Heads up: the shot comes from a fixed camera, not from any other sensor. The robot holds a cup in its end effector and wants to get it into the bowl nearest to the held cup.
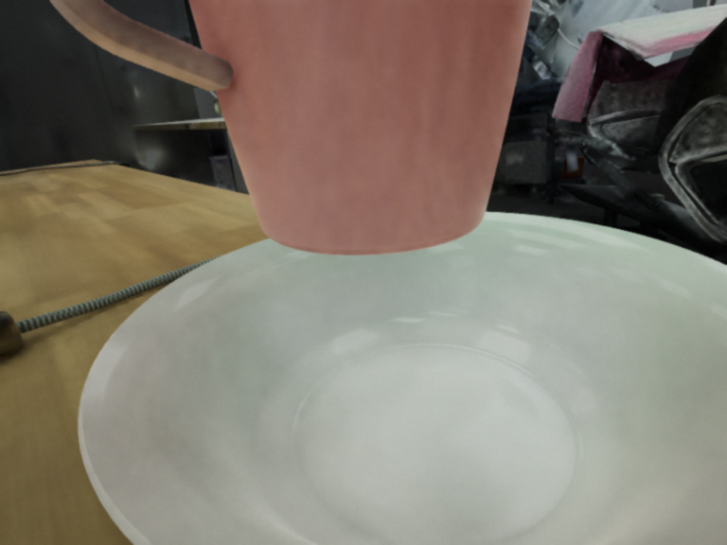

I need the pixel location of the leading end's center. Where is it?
(371, 220)
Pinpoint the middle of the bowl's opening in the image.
(424, 289)
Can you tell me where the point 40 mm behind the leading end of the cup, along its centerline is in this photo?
(362, 19)
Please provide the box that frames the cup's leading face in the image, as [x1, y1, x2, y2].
[262, 196, 482, 259]
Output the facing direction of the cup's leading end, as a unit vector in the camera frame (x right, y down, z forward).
[0.05, 0.92, 0.39]
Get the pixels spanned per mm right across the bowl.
3.8
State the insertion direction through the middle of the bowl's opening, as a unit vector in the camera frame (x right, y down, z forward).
[0.08, 0.92, 0.38]
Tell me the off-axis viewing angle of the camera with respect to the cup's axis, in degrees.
74 degrees
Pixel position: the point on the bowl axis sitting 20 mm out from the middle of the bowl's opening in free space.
(421, 216)
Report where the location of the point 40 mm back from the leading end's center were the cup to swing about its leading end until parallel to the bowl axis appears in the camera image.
(356, 20)
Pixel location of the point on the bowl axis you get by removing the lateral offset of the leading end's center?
(421, 208)
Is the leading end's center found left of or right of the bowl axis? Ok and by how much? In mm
left, 11.9 mm
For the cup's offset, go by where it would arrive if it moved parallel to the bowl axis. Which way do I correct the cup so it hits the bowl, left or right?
right
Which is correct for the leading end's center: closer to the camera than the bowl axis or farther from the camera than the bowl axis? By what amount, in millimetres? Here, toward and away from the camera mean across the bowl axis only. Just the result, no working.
closer, 8.2 mm
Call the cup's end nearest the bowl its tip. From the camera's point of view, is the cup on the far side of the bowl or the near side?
The near side
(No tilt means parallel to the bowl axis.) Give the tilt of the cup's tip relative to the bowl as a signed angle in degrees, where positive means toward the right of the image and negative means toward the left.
-2°
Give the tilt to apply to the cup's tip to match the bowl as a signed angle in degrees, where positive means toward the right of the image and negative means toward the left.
+2°
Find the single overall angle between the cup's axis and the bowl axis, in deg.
2 degrees
